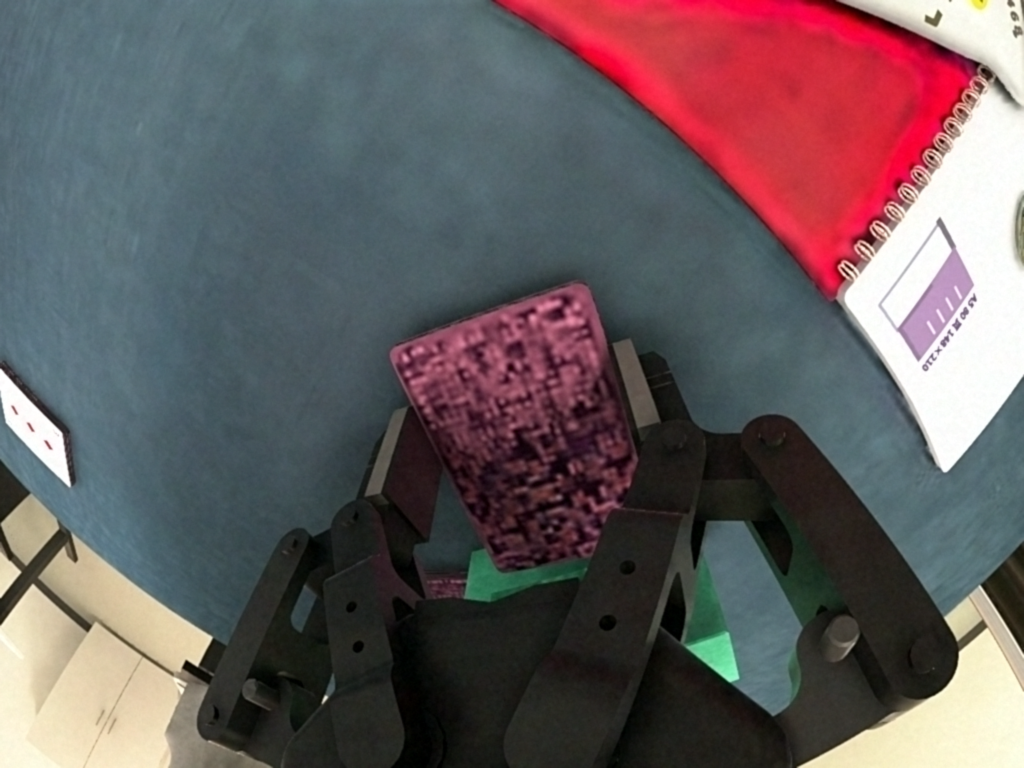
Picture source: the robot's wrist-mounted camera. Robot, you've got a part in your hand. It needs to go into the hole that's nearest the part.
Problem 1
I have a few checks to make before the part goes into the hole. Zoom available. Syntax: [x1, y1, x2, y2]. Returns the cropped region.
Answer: [330, 230, 770, 670]
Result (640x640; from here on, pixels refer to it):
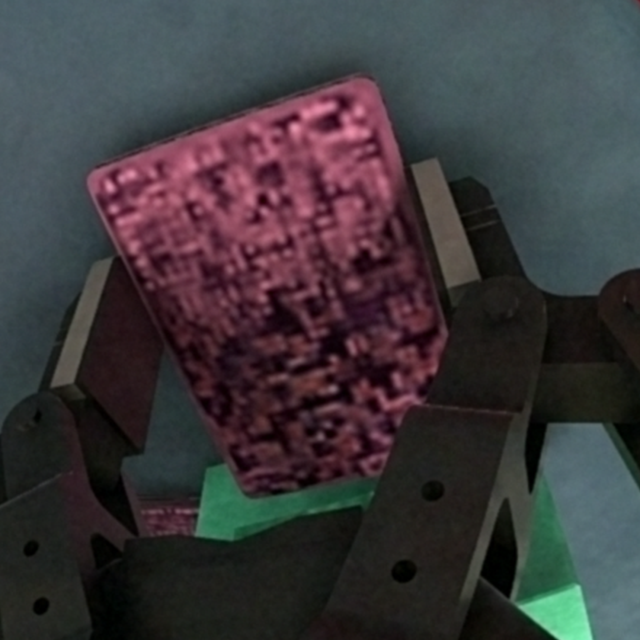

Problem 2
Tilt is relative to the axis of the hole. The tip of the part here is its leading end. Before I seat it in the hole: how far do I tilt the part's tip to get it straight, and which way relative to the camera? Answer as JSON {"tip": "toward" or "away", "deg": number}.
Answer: {"tip": "away", "deg": 3}

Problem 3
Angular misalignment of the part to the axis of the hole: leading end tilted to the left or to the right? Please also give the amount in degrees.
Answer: Left, 7°

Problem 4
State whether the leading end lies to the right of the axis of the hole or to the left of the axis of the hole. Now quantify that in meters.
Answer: Right, 0.0102 m

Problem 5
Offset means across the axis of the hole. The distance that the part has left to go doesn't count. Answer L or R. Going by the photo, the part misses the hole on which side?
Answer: R

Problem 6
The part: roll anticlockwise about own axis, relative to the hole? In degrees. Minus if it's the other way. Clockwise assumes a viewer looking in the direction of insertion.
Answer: -1

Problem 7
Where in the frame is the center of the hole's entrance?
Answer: [340, 514]

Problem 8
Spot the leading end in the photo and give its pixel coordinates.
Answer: [360, 471]

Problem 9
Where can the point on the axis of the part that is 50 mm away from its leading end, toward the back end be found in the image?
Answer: [293, 302]

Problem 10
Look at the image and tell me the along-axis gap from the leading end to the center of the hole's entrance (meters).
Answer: 0.0125 m

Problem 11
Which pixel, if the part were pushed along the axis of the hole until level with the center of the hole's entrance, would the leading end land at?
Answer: [378, 499]

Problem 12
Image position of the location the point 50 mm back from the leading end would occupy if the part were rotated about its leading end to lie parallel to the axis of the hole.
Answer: [270, 320]

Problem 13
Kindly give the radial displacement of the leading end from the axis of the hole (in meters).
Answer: 0.0105 m
